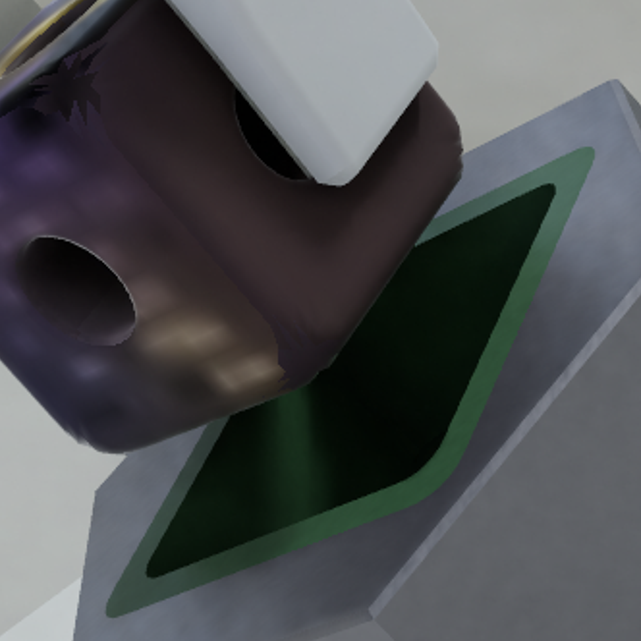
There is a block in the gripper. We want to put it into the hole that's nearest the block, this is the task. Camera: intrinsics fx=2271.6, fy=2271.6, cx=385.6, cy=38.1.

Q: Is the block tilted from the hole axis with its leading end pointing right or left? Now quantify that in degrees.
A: left, 3°
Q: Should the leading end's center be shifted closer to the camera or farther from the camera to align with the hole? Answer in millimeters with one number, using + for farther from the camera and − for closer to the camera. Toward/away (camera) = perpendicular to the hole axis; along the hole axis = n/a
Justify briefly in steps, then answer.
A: Leading end at [294, 312], hole at [352, 377]
Gap along the axis ≈ 6.5 mm
Pushed straight in, it lands at [340, 360]
Its miss has a component of 20.3 px farther from the camera
Scale that way ≈ 3.83 px/mm
Offset = 20.3 / 3.83 = 5.3 mm
Answer: -5.3
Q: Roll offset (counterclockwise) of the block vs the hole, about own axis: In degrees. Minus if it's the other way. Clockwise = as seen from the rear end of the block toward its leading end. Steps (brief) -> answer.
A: Across its leading end, its midline runs from [204, 436] to [375, 201]
Matched to the hole, that would run from [214, 431] to [366, 206]
So it's rolled about 5° clockwise
Answer: -5
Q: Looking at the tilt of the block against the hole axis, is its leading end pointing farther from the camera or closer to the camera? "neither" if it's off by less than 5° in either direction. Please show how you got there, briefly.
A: Leading end at [294, 312]
30 mm back along its center line: [83, 67]
If it were straight, that would be at [73, 80]
The difference has a component of 3.0 px farther from the camera
At about 2.06 px/mm, that's 3.0 / 2.06 = 1.5 mm
Its rear end leans asin(1.5 / 30) = 3° that way, so its leading end points closer to the camera
Answer: neither
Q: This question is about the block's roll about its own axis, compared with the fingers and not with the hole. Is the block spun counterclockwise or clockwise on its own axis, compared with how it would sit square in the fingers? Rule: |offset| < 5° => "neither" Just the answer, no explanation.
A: neither
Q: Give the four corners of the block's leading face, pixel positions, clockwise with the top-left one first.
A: [270, 249], [492, 148], [325, 390], [96, 476]
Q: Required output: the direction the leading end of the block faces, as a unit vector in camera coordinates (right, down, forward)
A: [0.62, 0.76, 0.21]
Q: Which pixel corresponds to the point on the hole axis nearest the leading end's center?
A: [305, 328]
